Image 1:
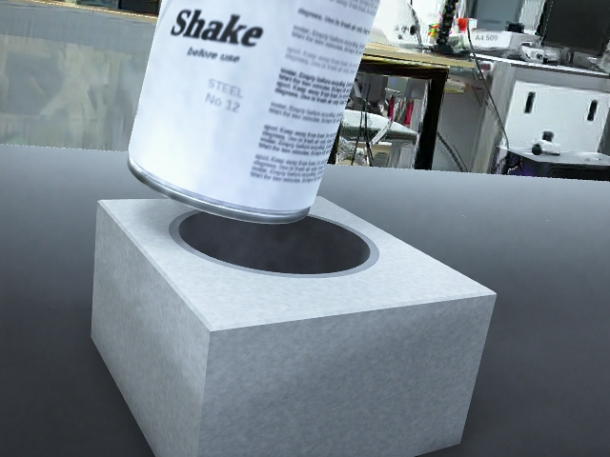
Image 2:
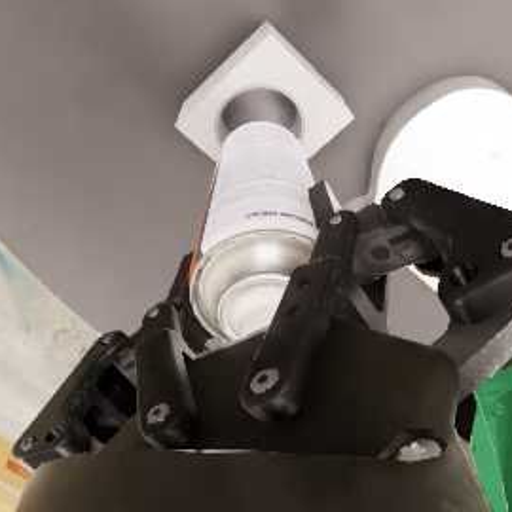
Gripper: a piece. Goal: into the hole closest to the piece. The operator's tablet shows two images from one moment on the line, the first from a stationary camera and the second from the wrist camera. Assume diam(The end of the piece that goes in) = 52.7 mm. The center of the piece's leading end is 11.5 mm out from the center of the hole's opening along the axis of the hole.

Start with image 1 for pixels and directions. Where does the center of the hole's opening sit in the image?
(275, 236)
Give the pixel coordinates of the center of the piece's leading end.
(220, 185)
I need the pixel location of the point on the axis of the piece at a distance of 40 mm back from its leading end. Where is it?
(259, 44)
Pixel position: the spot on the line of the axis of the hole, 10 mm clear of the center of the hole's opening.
(280, 202)
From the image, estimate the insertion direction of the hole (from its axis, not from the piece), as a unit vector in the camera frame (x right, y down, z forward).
[-0.14, 0.94, 0.30]
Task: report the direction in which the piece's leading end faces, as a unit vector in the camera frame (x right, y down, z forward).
[-0.30, 0.90, 0.31]
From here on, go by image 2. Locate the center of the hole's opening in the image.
(260, 127)
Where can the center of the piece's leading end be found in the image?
(261, 160)
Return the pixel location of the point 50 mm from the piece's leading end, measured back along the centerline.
(262, 191)
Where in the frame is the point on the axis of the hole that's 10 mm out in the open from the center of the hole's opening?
(260, 134)
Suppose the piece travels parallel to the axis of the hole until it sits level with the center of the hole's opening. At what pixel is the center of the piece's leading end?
(260, 152)
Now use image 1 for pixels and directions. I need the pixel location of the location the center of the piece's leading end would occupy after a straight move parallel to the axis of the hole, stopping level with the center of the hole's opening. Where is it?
(216, 224)
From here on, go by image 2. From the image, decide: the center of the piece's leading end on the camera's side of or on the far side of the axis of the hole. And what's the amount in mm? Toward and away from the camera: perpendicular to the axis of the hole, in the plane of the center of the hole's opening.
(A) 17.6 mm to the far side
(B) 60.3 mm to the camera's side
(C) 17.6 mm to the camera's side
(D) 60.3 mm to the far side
A
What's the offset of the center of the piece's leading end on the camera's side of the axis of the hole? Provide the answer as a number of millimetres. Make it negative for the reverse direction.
-17.6
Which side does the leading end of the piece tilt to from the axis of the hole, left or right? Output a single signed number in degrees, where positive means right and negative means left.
0
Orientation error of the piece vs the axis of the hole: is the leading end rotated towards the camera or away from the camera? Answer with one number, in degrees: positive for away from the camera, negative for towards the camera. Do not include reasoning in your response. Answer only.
+9
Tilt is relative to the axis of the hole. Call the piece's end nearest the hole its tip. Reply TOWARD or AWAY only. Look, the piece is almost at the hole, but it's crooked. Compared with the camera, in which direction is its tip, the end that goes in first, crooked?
AWAY
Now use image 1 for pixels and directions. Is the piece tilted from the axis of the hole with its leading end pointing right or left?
left
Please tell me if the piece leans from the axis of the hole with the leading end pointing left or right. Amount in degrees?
left, 9°
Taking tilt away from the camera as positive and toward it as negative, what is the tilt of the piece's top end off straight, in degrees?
-2°
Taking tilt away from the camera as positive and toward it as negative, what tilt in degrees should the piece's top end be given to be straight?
+2°
